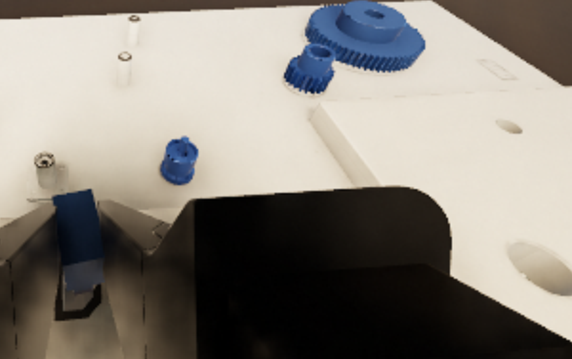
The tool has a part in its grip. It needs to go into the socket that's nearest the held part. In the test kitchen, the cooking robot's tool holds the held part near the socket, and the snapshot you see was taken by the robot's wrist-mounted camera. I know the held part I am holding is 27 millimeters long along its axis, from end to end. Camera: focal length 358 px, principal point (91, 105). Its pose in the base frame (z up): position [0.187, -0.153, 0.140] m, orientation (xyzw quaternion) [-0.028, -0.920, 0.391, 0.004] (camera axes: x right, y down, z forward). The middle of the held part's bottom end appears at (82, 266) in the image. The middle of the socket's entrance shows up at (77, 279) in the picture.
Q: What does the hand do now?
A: Move the part 2 mm left and 2 mm toward the camera. Then slide it straight in.
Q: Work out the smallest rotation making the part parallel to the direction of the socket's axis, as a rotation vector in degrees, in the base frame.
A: [-1, 0, 0]
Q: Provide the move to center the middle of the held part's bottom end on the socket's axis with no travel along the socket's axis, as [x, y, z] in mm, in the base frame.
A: [1.9, 1.7, 0.0]
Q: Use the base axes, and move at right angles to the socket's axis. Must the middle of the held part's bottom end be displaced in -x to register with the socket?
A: No
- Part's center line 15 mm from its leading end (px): (80, 244)
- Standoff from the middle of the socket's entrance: 6 mm
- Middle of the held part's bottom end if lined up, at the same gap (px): (76, 271)
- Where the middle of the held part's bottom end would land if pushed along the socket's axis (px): (82, 273)
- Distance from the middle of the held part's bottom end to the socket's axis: 2 mm
